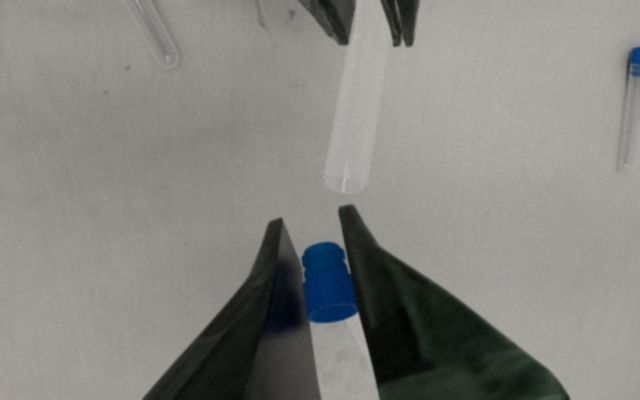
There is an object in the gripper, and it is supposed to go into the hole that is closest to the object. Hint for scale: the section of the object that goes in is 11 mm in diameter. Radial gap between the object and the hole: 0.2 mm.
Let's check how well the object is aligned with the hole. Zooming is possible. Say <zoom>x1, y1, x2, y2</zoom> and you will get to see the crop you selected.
<zoom>230, 120, 450, 340</zoom>
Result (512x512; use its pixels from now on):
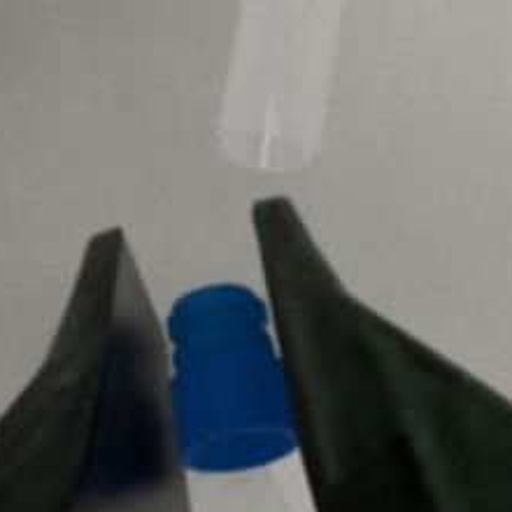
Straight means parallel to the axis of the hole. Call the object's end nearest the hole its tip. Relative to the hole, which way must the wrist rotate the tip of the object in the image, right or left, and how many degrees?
Right, 19 degrees
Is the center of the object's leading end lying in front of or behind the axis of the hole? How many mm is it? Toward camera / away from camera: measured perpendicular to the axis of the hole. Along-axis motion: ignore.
in front, 1 mm
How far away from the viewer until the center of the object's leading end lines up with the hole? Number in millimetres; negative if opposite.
1
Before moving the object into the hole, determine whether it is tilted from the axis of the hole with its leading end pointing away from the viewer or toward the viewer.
away
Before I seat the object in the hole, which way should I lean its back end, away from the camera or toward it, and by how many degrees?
Away from the camera, by 13 degrees.
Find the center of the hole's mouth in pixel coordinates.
(266, 152)
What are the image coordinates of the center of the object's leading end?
(214, 304)
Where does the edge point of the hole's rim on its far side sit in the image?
(263, 168)
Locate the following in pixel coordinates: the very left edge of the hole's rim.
(217, 143)
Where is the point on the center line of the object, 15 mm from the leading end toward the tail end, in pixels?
(238, 434)
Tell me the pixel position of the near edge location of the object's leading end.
(213, 281)
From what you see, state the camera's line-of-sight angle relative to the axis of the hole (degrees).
69 degrees
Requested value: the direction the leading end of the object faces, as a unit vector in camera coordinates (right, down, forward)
[-0.16, -0.84, 0.51]
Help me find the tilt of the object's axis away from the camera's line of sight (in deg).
65 degrees
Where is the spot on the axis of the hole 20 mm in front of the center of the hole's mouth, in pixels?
(238, 320)
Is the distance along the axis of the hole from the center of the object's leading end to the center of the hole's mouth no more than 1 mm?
no
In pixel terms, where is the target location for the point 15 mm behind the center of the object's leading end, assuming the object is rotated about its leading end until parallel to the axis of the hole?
(189, 442)
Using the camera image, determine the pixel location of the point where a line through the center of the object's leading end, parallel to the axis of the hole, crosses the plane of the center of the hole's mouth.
(242, 143)
